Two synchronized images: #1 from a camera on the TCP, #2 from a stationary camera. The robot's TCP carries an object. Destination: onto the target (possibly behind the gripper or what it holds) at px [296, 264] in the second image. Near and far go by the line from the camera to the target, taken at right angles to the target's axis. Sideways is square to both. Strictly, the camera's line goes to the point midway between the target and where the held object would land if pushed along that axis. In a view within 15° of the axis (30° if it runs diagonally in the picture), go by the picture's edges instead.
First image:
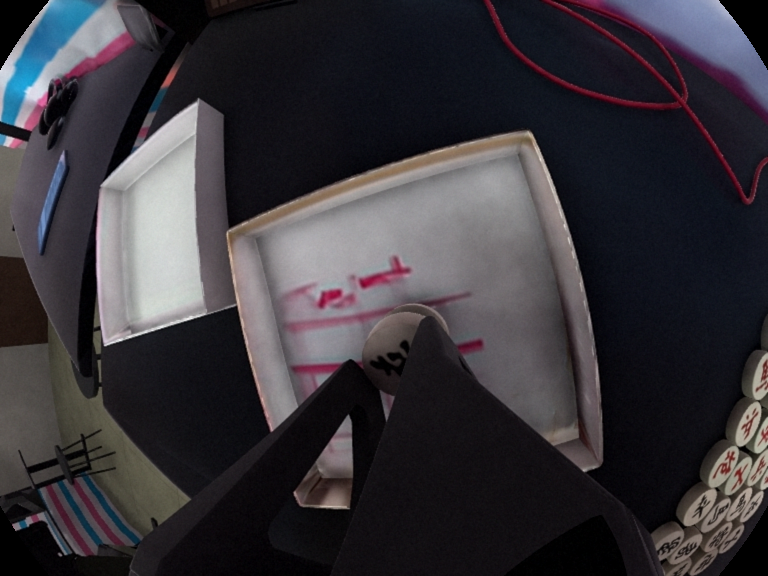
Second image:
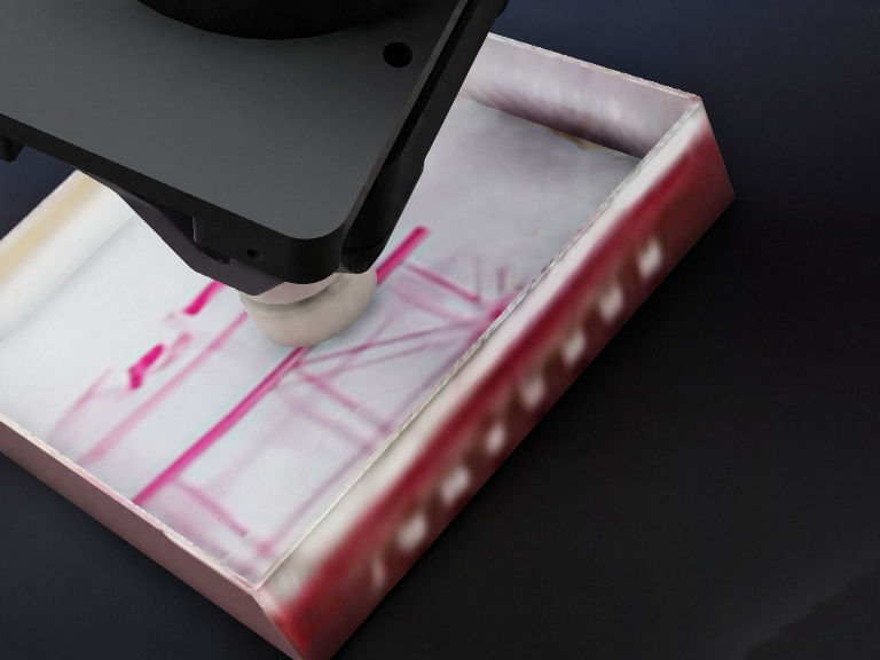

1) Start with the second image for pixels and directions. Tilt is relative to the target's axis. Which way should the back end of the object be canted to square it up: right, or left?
It should be canted left.

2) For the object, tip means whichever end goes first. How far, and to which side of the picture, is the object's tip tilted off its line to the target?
6° to the left

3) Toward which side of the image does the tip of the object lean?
Left

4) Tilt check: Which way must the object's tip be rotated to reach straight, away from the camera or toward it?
The tip must be rotated 16° toward the camera.

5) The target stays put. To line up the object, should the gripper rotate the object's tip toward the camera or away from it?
Rotate the tip 16° toward the camera.

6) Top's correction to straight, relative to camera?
16° away from the camera.

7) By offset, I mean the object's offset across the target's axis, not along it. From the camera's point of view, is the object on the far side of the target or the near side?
The near side

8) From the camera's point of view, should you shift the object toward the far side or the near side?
The far side

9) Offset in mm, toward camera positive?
1.1 mm
